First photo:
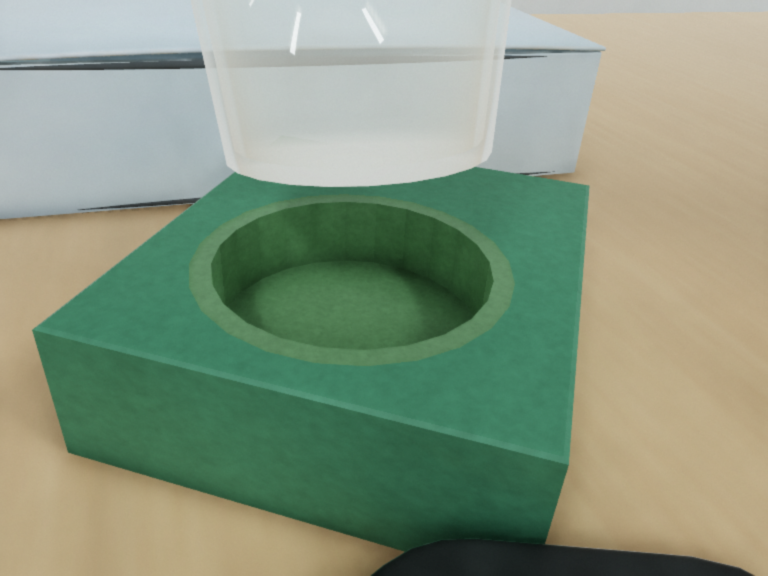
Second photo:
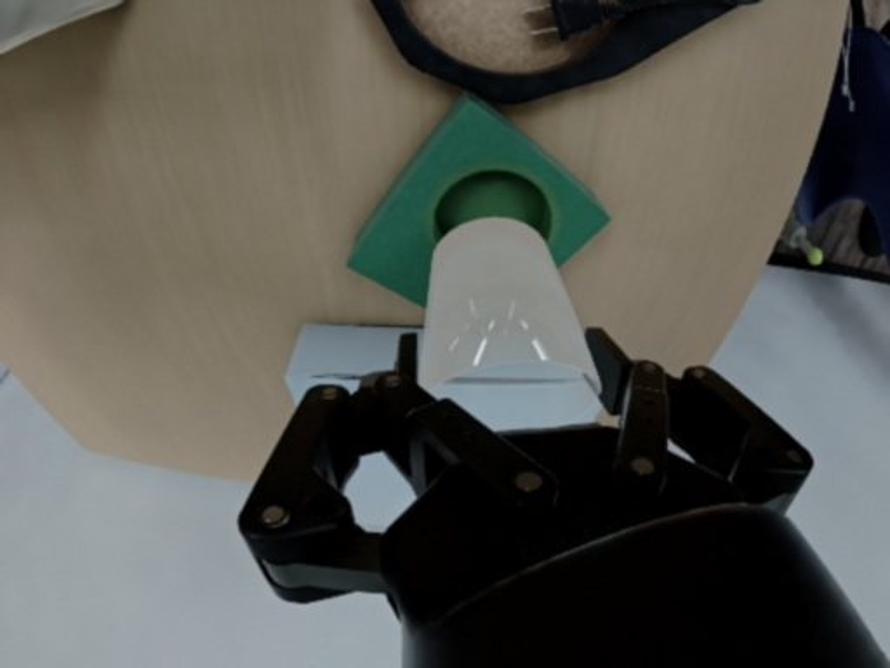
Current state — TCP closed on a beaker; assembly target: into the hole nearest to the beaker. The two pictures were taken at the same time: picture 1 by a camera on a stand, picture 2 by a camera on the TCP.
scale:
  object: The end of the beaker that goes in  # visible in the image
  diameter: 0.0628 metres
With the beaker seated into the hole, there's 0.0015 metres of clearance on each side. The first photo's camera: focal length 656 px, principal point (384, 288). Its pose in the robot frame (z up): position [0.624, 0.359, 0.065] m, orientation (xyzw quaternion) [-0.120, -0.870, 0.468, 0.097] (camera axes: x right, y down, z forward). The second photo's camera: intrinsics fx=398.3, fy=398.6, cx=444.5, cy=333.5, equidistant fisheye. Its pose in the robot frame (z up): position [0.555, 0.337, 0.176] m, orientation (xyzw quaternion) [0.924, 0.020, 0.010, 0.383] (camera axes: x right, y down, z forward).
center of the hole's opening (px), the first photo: (353, 262)
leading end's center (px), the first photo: (359, 150)
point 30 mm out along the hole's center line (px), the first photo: (358, 141)
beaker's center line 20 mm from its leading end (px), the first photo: (355, 58)
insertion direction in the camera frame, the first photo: [-0.06, 0.84, 0.54]
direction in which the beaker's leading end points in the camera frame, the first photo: [0.03, 0.91, 0.41]
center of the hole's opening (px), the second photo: (493, 225)
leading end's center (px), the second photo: (490, 263)
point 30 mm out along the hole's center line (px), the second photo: (499, 255)
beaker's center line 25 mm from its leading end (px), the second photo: (495, 300)
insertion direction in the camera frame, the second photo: [0.00, -0.71, 0.71]
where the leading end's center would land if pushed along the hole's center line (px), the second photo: (486, 238)
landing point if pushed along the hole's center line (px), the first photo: (355, 244)
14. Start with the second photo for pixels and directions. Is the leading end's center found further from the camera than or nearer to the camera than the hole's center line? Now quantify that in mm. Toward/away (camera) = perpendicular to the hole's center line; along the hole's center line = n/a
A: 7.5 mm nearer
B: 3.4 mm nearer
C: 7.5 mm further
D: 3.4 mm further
C
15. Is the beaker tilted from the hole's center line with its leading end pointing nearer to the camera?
yes
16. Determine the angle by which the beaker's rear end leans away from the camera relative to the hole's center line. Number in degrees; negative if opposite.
10
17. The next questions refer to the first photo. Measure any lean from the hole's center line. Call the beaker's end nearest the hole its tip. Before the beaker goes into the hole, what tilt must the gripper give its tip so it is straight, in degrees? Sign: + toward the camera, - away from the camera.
-9°
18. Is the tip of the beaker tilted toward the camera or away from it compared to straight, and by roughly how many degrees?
Toward the camera, 9°
